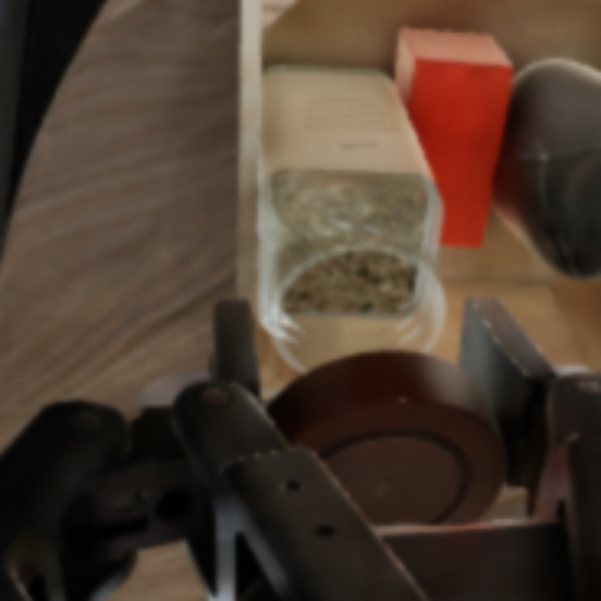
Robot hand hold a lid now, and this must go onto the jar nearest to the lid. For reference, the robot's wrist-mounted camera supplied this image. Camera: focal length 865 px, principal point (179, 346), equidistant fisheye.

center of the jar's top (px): (358, 319)
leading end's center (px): (373, 441)
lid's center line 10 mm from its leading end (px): (381, 482)
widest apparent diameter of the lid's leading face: 242 px
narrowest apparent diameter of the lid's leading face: 162 px
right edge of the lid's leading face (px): (491, 418)
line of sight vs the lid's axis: 48°
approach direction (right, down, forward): [0.06, -0.62, 0.78]
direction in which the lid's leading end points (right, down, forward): [0.02, -0.65, 0.76]
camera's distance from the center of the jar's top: 18.7 cm
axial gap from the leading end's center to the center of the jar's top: 37.4 mm
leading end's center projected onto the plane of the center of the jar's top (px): (354, 318)
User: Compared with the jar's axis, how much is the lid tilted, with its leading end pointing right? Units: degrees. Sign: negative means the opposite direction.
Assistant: -2
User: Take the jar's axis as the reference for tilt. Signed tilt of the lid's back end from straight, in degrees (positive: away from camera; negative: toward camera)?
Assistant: +3°
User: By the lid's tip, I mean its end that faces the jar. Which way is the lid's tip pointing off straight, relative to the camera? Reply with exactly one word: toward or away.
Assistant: toward
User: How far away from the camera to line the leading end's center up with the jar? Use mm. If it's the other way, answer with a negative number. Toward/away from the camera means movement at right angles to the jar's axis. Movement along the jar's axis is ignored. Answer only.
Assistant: 0.4
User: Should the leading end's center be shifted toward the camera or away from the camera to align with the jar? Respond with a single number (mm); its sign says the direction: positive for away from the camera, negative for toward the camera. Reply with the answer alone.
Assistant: 0.4
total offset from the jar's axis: 0.9 mm
